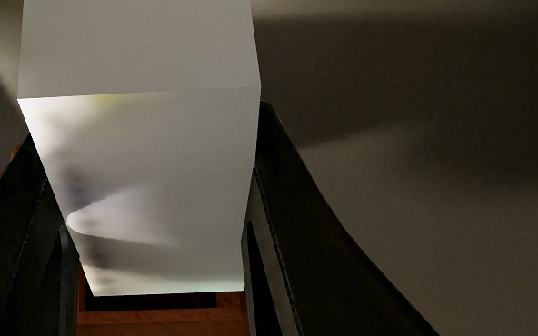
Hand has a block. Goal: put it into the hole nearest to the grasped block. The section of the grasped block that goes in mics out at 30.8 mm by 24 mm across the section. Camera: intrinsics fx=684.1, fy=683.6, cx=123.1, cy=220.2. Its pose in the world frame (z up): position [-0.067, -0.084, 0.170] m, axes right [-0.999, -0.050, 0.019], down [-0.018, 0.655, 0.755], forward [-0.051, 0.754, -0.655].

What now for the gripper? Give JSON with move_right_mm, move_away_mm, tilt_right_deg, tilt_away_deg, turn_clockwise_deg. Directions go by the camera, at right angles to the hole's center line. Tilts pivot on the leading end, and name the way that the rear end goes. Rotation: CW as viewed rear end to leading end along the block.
{"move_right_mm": -3.6, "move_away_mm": 0.2, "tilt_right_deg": 1, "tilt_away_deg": -3, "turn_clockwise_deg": 0}
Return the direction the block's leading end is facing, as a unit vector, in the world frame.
[-0.12, 0.96, -0.25]
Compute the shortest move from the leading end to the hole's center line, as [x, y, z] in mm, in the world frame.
[3.6, 0.2, -0.4]
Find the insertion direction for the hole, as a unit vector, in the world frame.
[-0.10, 0.95, -0.29]
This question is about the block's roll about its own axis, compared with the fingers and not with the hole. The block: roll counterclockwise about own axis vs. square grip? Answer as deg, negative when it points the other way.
1
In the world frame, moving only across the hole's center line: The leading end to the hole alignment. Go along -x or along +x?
+x
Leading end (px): (165, 239)
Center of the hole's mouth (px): (149, 256)
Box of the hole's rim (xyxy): [78, 204, 223, 312]
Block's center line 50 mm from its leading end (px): (163, 93)
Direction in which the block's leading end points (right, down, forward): [0.06, 0.45, 0.89]
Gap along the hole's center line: 11 mm
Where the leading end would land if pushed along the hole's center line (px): (165, 257)
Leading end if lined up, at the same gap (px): (148, 238)
